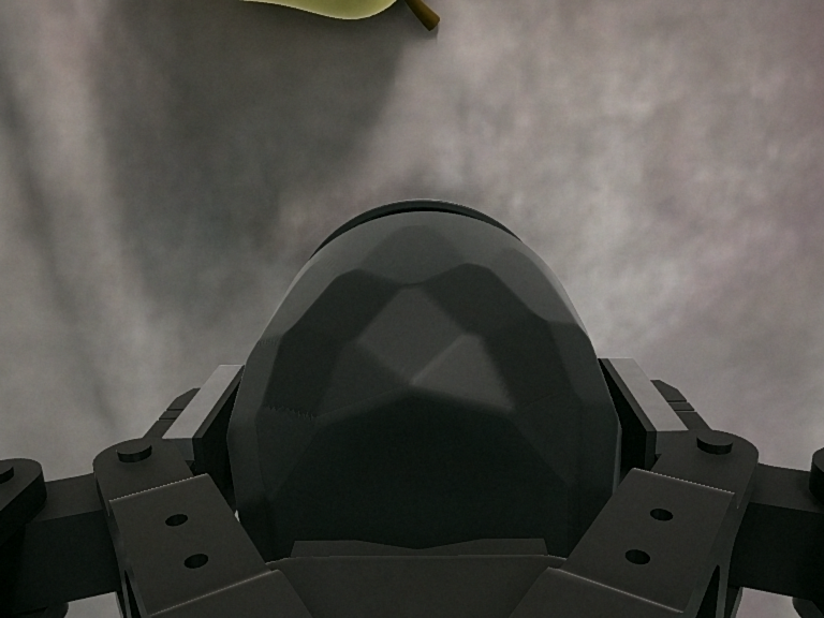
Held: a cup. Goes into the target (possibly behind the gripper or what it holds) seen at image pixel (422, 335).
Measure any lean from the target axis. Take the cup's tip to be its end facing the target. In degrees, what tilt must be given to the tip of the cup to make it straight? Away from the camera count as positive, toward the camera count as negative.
+2°
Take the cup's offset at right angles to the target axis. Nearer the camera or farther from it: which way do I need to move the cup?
Farther from it.
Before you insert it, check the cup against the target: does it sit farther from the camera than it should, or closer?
Closer
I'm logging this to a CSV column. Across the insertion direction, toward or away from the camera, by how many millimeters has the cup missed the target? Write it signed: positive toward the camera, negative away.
7.2
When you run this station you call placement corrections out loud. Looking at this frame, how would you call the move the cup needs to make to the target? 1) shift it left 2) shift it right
1
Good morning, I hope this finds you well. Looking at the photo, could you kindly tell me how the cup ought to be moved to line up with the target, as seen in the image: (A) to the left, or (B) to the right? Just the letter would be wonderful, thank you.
A
